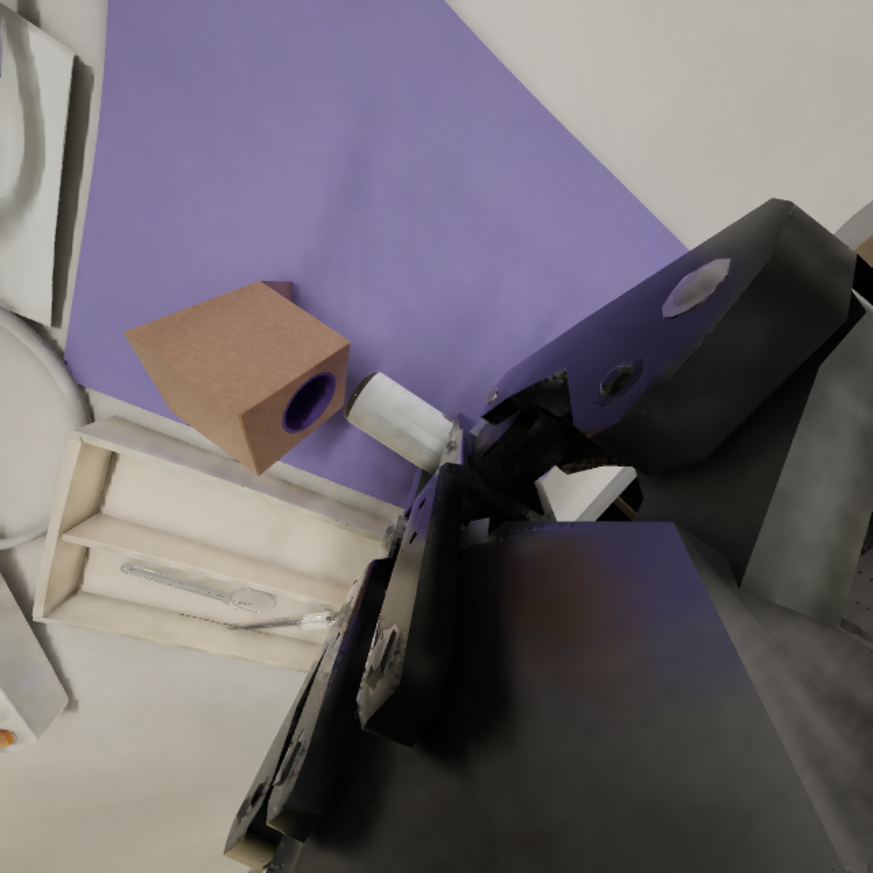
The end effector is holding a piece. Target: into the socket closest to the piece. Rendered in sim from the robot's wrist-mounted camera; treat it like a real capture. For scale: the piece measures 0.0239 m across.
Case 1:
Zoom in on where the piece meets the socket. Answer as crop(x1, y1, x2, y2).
crop(230, 300, 450, 520)
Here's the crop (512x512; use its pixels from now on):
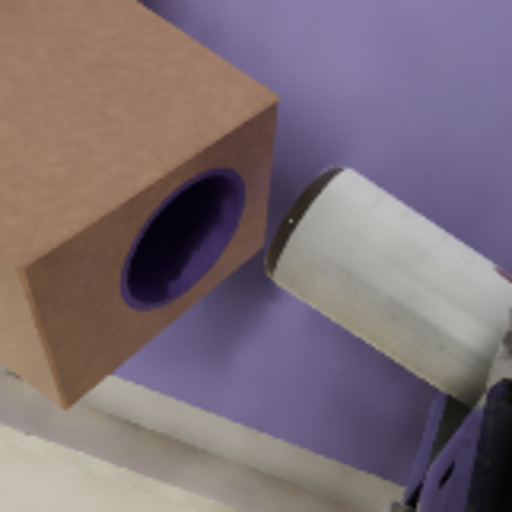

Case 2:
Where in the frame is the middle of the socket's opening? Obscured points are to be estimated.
[187, 240]

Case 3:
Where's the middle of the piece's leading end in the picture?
[300, 217]

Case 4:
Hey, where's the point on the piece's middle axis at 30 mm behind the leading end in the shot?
[443, 311]

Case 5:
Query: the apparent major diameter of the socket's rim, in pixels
154 px

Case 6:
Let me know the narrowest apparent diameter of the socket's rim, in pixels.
72 px

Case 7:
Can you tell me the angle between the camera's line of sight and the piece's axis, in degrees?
78°

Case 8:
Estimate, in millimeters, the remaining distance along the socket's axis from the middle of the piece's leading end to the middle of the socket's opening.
15.7 mm

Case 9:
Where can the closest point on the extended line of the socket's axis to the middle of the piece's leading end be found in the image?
[256, 289]

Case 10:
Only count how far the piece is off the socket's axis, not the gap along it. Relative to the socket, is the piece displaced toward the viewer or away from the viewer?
Toward the viewer

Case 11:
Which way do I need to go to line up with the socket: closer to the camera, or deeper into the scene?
Deeper into the scene.

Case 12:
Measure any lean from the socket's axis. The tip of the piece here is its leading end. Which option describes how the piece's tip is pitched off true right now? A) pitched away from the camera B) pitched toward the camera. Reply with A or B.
B

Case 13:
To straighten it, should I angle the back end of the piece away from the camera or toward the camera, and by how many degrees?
Toward the camera, 8 degrees

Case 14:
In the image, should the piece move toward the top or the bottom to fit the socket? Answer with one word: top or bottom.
bottom
